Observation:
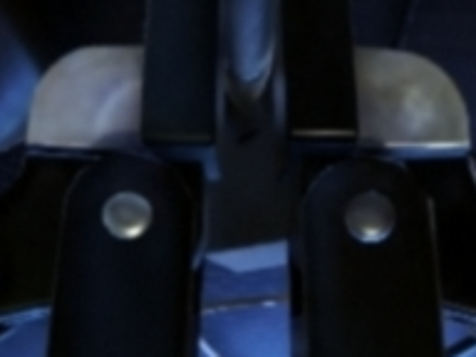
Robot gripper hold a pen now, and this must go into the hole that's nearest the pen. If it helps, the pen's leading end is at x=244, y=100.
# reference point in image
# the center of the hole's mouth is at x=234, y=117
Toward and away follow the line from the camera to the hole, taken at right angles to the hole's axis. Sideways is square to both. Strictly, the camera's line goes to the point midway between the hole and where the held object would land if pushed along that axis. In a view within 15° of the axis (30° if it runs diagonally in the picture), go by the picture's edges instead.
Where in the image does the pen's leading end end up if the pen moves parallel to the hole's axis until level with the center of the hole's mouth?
x=246, y=104
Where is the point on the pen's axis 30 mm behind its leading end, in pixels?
x=246, y=30
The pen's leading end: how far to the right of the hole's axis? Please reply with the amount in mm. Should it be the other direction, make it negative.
3.2
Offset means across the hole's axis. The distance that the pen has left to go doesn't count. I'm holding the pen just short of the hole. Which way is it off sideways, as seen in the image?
Right.
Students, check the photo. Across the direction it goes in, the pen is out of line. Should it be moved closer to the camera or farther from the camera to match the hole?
Closer
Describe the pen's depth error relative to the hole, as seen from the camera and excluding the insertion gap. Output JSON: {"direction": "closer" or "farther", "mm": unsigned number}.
{"direction": "farther", "mm": 1.1}
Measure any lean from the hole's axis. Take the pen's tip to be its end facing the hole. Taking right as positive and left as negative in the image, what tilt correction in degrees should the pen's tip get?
11°
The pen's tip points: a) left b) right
a
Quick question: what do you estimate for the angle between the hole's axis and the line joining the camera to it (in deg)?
18°
